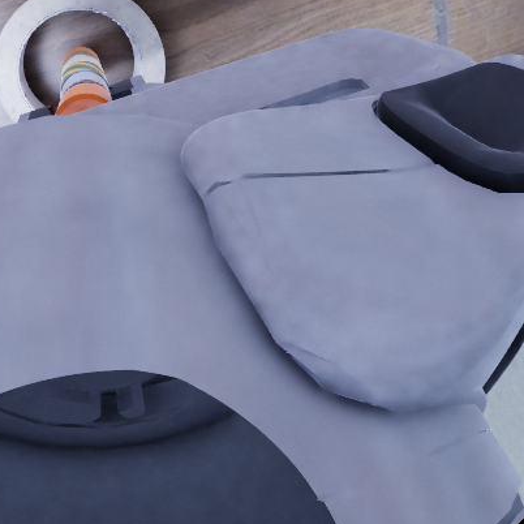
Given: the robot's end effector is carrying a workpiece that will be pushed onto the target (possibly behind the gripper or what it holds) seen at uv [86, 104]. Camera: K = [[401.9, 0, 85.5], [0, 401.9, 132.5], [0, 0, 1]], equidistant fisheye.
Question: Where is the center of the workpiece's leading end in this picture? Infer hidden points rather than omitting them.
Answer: (87, 111)
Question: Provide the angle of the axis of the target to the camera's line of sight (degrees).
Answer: 17.0 degrees
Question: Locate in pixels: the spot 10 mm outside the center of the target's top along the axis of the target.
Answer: (87, 111)
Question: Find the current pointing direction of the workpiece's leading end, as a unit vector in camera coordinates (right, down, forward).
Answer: [0.03, -0.30, 0.95]
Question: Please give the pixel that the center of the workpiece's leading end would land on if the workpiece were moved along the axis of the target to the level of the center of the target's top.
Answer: (86, 104)
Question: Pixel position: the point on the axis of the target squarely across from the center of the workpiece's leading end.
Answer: (87, 111)
